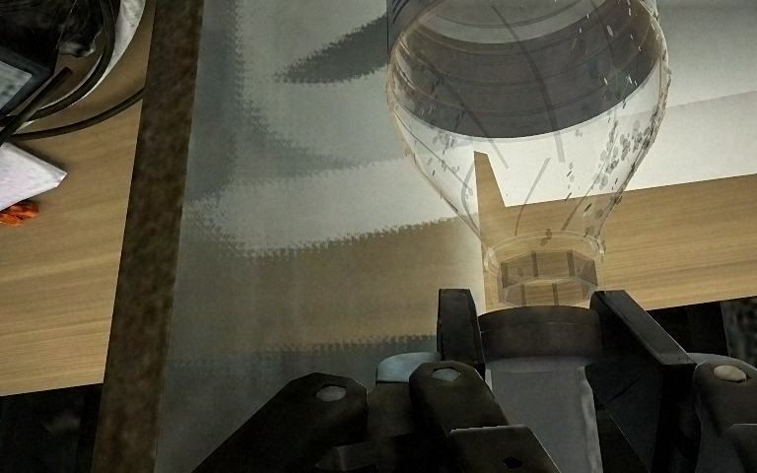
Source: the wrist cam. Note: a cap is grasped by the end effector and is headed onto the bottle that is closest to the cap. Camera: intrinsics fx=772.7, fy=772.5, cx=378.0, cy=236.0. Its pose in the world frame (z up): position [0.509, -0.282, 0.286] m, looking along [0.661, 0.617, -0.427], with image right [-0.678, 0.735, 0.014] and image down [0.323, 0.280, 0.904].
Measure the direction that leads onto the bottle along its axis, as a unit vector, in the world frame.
[0.00, 0.00, -1.00]
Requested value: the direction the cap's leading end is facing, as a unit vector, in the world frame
[-0.09, -0.09, -0.99]
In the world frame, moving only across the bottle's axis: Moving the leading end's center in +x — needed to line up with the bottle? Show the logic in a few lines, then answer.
Move right ≈ 3.2 mm, along [-0.82, 0.57, 0.00]
Move away from the camera ≈ -0.3 mm, along [0.57, 0.82, 0.00]
x: 3.2 × -0.82 + -0.3 × 0.57 = -2.8 mm
Final answer: no
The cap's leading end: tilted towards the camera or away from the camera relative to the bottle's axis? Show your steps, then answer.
Leading end at (534, 318)
10 mm back along its center line: (538, 366)
If it were straight, that would be at (539, 364)
The difference has a component of 1.6 px away from the camera
At about 1.3 px/mm, that's 1.6 / 1.3 = 1.2 mm
Its back end leans asin(1.2 / 10) = 7° that way, so its leading end points towards the camera
Final answer: towards
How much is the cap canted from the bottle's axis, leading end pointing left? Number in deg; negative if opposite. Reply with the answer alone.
-1
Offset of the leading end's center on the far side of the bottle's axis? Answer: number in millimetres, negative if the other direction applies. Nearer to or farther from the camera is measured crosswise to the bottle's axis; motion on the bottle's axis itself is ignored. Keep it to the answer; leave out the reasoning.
+0.3
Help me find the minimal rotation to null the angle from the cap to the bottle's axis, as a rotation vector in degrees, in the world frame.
[5, -5, 0]
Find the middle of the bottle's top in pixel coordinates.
(547, 294)
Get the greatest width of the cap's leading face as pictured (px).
128 px
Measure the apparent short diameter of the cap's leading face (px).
25 px
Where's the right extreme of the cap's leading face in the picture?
(598, 314)
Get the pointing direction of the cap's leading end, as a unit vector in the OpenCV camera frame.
[-0.02, -0.95, 0.31]
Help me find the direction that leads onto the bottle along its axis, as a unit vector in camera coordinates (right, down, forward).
[-0.01, -0.90, 0.43]
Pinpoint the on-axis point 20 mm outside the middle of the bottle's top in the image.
(557, 387)
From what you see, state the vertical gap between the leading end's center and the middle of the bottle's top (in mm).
5.1 mm
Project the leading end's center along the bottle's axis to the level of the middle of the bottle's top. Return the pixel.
(531, 296)
